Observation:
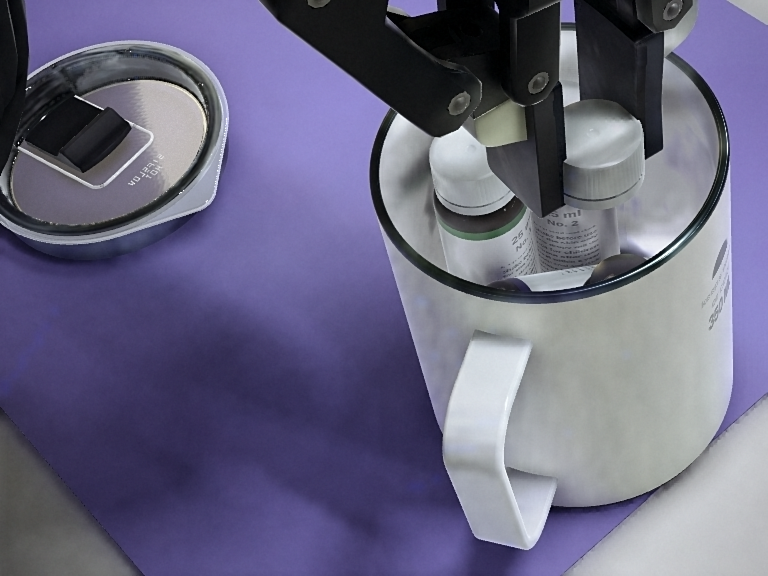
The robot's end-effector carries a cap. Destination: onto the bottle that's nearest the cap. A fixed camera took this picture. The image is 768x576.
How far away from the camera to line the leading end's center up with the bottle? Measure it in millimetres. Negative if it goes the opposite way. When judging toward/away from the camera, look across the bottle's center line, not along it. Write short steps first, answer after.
Leading end at [595, 174], bottle at [624, 281]
Gap along the axis ≈ 32.8 mm
Pushed straight on, it lands at [605, 262]
Its miss has a component of 20.2 px further from the camera
Scale that way ≈ 3.42 px/mm
Offset = 20.2 / 3.42 = 5.9 mm
=> -5.9
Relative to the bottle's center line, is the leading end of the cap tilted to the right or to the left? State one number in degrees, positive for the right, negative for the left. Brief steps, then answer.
Leading end at [595, 174]
10 mm back along its center line: [593, 143]
If it were straight, that would be at [591, 145]
The difference has a component of 2.5 px to the right
At about 4.67 px/mm, that's 2.5 / 4.67 = 0.5 mm
Its top leans asin(0.5 / 10) = 3° that way, so its leading end points to the left
=> -3
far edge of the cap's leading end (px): [591, 139]
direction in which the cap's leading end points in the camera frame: [0.12, 0.62, 0.77]
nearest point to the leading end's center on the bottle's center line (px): [615, 193]
